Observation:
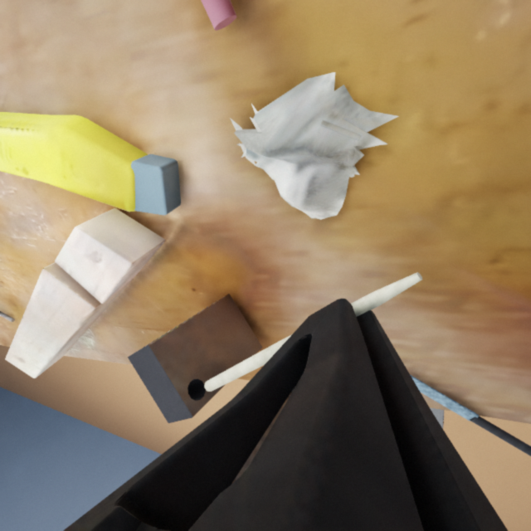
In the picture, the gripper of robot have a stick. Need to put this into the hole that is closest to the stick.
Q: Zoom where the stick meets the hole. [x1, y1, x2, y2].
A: [180, 340, 280, 440]
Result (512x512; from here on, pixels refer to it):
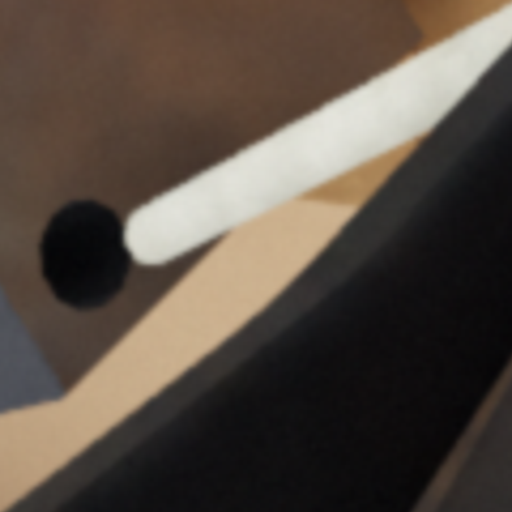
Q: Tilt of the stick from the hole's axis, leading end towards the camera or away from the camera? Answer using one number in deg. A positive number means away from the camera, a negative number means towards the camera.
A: 3
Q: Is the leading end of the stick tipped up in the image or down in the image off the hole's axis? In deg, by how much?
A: down, 5°
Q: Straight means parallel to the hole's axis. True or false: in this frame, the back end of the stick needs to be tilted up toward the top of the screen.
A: False
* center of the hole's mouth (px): (86, 253)
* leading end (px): (150, 235)
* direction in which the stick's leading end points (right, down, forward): [-0.61, 0.50, 0.62]
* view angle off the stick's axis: 32°
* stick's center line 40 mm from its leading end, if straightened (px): (474, 127)
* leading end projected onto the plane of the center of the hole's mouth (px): (89, 255)
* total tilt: 6°
